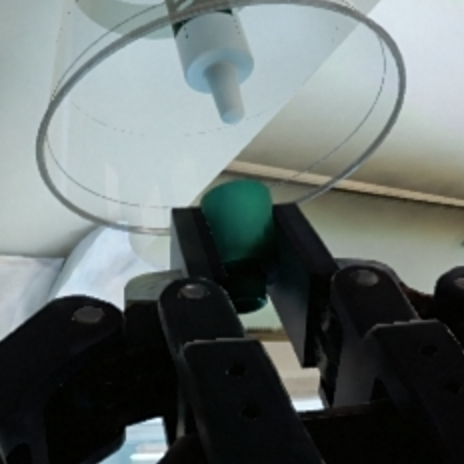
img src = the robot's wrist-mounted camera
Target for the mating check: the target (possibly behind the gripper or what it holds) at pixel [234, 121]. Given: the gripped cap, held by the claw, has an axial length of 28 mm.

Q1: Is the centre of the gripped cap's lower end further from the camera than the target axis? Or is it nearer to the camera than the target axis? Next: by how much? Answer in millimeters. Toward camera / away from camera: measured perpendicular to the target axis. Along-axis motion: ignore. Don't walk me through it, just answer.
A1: further, 9.3 mm

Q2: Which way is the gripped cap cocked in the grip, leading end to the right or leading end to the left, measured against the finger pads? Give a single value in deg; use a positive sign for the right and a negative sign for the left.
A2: 2.5

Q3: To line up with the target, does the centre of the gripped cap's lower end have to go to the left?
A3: no

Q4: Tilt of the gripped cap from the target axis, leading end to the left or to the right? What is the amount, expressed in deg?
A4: right, 8.4°

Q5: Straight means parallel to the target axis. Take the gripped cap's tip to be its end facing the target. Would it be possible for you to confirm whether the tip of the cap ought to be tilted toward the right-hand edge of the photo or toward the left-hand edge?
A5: It ought to be tilted toward the left-hand edge.
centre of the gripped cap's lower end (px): (234, 198)
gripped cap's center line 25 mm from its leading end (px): (243, 295)
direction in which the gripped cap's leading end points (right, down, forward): [-0.01, -0.80, 0.60]
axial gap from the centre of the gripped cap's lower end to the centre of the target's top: 14.7 mm
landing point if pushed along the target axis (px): (220, 147)
